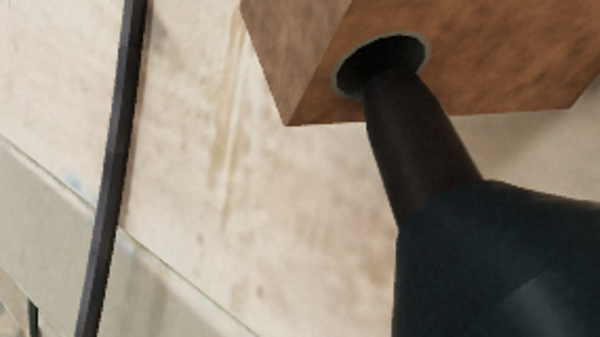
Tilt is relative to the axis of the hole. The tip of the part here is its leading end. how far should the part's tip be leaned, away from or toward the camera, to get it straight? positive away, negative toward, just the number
-6°
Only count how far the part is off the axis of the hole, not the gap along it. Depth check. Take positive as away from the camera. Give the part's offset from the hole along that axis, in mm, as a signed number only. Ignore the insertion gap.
+6.4
